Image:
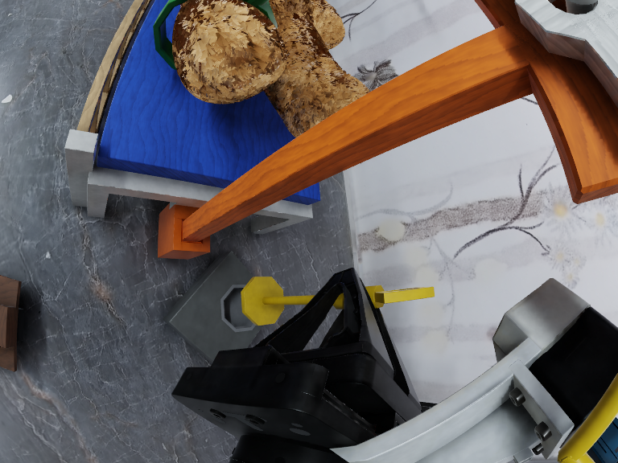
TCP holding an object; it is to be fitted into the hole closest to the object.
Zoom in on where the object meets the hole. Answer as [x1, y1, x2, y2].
[120, 130, 450, 460]
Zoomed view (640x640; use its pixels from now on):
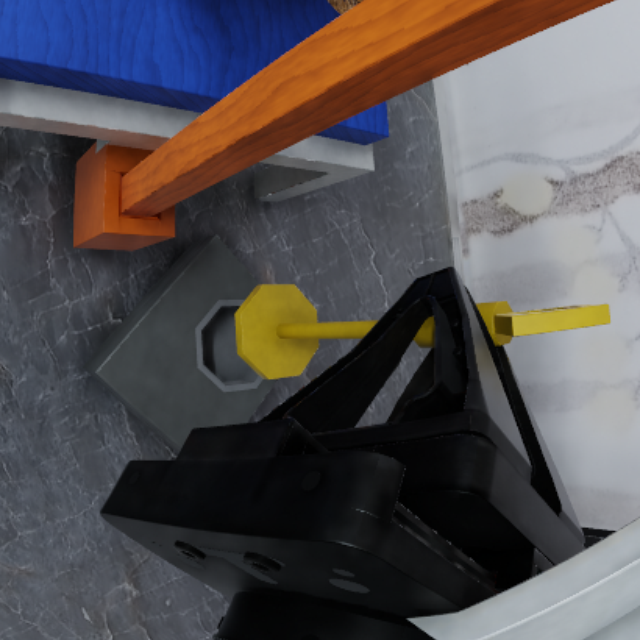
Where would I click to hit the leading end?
(275, 331)
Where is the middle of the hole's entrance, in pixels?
(237, 345)
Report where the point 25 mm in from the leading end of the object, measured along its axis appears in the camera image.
(313, 330)
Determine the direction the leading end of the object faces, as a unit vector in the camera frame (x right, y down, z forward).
[-0.70, 0.19, 0.69]
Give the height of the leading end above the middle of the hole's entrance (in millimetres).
51.1 mm
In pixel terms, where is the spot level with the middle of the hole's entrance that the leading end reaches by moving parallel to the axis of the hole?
(217, 329)
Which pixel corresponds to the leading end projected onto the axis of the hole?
(297, 348)
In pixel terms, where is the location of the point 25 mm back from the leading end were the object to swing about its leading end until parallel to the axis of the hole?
(312, 331)
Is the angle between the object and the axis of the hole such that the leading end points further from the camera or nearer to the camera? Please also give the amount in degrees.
nearer, 1.2°
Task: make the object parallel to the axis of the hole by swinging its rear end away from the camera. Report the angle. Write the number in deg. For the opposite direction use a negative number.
-1.2
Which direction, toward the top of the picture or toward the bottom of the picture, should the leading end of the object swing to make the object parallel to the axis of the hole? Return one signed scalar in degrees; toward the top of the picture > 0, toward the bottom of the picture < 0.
0.5
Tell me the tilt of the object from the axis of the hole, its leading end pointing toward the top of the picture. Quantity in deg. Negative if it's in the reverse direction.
-0.5
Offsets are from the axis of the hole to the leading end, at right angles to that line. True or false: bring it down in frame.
True
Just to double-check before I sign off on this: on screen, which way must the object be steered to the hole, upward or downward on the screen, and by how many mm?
Downward, 7.1 mm
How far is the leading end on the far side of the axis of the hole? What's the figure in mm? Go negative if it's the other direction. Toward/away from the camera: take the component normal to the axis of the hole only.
-11.8
